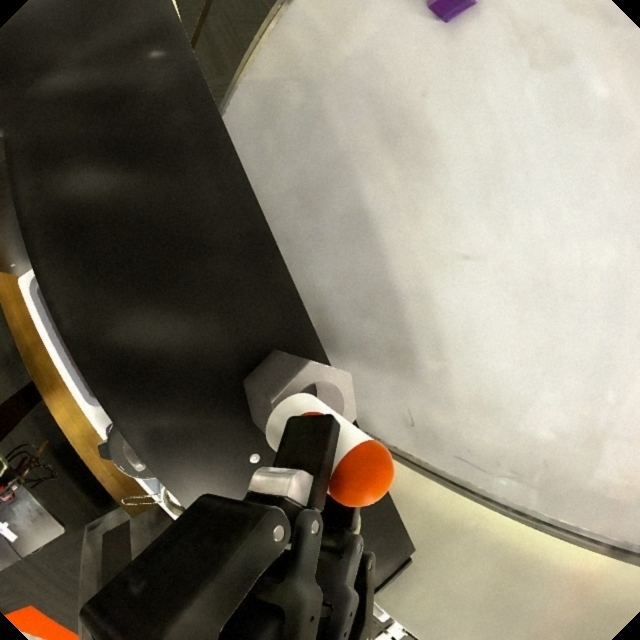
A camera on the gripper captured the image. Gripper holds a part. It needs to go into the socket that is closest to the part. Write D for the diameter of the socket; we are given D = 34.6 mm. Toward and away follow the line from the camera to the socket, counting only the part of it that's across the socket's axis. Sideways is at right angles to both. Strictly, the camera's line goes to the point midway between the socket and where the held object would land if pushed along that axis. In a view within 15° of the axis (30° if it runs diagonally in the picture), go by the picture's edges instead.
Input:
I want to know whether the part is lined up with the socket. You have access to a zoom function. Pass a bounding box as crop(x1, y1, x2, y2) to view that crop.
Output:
crop(160, 260, 460, 560)
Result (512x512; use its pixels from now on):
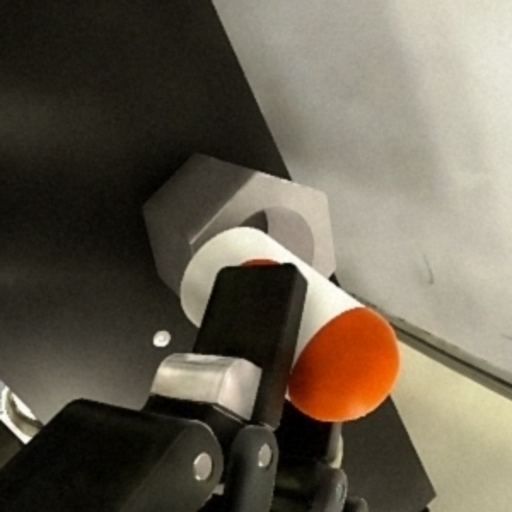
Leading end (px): (229, 278)
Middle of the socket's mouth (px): (271, 258)
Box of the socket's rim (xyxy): [222, 207, 314, 307]
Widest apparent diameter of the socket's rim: 106 px
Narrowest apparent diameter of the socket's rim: 85 px
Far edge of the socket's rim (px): (304, 280)
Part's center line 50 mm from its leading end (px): (353, 372)
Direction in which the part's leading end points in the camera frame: [-0.61, -0.20, 0.77]
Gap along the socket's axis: 7.8 mm
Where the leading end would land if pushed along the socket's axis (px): (217, 269)
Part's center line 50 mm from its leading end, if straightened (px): (338, 353)

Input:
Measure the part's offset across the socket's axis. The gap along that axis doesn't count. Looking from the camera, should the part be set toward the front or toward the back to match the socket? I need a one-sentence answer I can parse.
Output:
It should be set toward the back.

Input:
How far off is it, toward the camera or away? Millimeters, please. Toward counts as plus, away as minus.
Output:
+14.6 mm

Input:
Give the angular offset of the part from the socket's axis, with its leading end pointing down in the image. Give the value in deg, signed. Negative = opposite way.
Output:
-3

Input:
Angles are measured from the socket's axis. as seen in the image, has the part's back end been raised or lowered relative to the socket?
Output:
it's been lowered.

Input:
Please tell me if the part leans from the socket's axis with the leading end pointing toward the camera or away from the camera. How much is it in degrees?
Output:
Toward, 10°

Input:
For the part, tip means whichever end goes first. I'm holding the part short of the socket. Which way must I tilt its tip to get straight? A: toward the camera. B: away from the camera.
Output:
B
